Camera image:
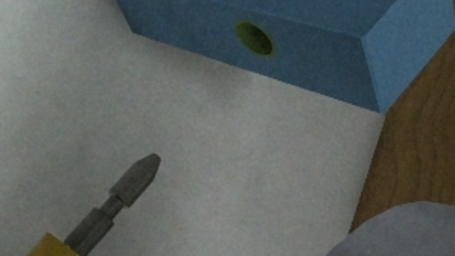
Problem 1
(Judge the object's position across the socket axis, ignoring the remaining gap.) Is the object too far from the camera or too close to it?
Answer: Too far from the camera, by 1.9 mm.

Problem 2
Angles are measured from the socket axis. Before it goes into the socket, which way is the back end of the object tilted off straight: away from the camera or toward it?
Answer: The back end is tilted 3° away from the camera.

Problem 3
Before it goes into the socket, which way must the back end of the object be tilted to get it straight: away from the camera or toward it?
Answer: The back end must be tilted 3° toward the camera.

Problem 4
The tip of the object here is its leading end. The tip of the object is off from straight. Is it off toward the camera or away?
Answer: toward

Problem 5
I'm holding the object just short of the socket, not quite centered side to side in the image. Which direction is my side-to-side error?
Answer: Rightward.

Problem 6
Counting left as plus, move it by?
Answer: 2.0 mm
